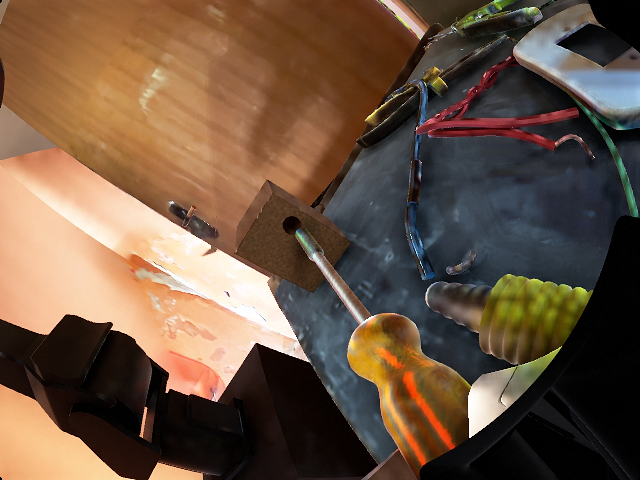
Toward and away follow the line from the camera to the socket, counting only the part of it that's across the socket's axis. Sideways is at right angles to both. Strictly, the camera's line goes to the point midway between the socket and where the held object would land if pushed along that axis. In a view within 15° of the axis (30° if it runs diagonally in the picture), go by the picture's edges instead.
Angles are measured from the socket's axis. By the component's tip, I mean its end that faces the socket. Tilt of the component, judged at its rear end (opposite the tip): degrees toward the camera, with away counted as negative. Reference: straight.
-3°

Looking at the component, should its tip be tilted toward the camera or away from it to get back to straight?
away

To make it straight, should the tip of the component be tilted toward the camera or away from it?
The tip should be tilted 3° away from the camera.

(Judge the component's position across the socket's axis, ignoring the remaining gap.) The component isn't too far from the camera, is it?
Yes, it is.

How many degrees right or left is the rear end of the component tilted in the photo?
3° right.

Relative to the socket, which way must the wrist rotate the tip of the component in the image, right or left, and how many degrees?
Right, 3 degrees

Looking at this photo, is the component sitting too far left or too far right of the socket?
It's sitting too far right.

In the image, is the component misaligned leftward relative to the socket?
No
